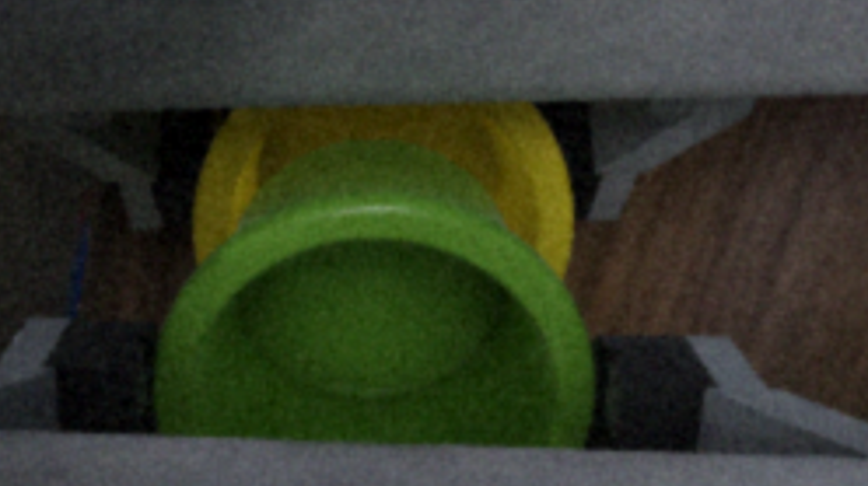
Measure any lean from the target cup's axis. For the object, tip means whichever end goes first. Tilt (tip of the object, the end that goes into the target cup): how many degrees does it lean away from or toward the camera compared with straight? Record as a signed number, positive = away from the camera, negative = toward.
-6.1°
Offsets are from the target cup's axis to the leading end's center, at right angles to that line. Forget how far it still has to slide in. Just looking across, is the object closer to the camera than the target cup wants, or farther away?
farther away
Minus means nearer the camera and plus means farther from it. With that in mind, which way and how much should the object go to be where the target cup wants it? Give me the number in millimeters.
-3.3 mm
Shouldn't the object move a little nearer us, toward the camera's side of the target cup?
Yes
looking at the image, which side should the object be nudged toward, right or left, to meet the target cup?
right
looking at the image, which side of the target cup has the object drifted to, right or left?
left
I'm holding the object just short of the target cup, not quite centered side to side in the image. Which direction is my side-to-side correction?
Rightward.
